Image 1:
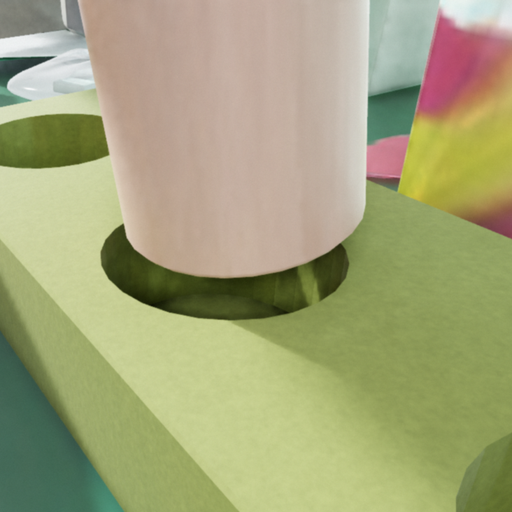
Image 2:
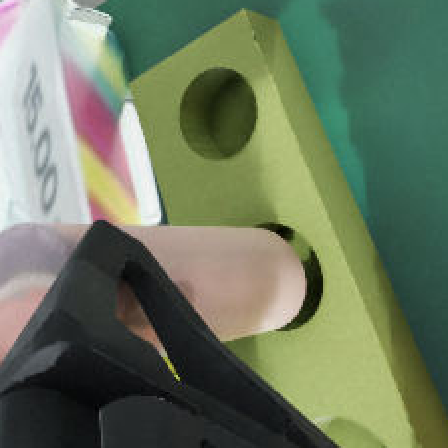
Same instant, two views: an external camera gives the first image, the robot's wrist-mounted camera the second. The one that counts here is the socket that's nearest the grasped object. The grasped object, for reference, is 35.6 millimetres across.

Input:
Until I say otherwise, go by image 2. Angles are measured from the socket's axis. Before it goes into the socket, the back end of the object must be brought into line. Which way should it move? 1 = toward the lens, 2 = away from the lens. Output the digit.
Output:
2
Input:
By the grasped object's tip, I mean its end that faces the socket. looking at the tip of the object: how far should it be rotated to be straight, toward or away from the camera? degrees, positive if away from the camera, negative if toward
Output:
-9°
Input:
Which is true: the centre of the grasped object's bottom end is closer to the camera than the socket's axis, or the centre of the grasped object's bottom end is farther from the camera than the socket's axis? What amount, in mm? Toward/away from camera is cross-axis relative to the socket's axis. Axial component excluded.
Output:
Farther, 3.2 mm
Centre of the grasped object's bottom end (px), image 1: [240, 216]
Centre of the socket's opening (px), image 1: [220, 251]
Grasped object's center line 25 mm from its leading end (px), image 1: [224, 54]
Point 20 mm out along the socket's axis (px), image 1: [226, 127]
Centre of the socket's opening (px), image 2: [274, 275]
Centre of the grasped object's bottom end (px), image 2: [258, 278]
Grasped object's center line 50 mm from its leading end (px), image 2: [191, 285]
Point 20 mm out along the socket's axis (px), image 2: [242, 278]
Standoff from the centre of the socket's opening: 5.3 mm
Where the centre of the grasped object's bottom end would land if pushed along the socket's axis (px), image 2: [266, 277]
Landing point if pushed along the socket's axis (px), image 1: [238, 246]
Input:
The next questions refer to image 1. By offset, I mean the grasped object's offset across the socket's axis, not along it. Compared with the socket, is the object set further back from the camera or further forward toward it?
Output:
Further back
